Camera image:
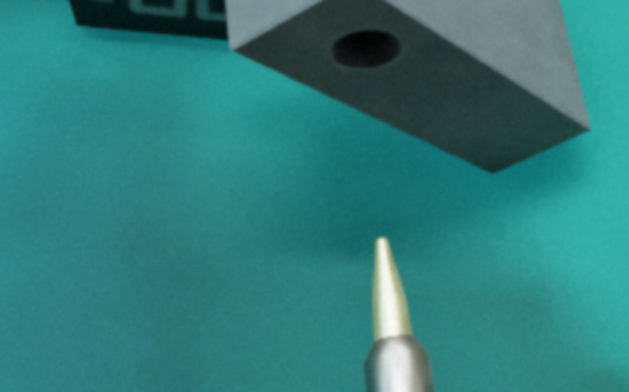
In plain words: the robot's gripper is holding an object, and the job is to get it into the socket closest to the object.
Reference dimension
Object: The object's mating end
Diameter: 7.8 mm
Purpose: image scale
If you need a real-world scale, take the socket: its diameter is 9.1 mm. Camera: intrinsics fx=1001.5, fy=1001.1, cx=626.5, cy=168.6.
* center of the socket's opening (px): (366, 49)
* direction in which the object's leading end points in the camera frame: [-0.22, -0.88, 0.42]
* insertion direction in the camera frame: [-0.23, -0.89, 0.40]
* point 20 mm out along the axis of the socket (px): (386, 182)
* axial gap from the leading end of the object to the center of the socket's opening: 26.4 mm
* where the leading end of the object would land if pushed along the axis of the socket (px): (355, 59)
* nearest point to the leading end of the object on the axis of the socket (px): (393, 228)
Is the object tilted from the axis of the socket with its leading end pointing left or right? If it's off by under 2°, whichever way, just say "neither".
neither
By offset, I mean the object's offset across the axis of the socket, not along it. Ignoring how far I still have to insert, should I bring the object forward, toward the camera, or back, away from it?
I should bring it forward.
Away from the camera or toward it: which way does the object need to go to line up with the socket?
toward
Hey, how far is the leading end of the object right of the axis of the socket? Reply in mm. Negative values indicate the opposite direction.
-1.6
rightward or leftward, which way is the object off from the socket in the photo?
leftward
